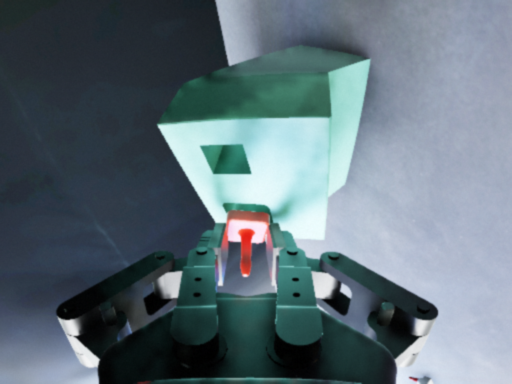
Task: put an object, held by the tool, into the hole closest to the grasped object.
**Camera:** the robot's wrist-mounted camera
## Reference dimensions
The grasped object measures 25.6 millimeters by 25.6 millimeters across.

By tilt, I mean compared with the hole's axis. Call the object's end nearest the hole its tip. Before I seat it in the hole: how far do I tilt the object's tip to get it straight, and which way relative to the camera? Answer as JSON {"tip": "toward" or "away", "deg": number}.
{"tip": "toward", "deg": 8.1}
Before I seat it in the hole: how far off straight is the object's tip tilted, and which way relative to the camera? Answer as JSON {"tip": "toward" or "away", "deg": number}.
{"tip": "away", "deg": 8.1}
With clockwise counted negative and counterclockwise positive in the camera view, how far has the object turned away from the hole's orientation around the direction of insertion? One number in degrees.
-18.7°
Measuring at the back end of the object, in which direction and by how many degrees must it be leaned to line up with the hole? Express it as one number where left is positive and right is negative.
+9.0°
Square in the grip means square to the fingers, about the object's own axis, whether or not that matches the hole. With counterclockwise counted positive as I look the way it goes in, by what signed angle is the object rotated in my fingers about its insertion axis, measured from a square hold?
-7.0°
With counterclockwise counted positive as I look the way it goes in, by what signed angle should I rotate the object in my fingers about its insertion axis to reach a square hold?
7.0°
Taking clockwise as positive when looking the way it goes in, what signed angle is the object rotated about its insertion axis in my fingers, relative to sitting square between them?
7.0°
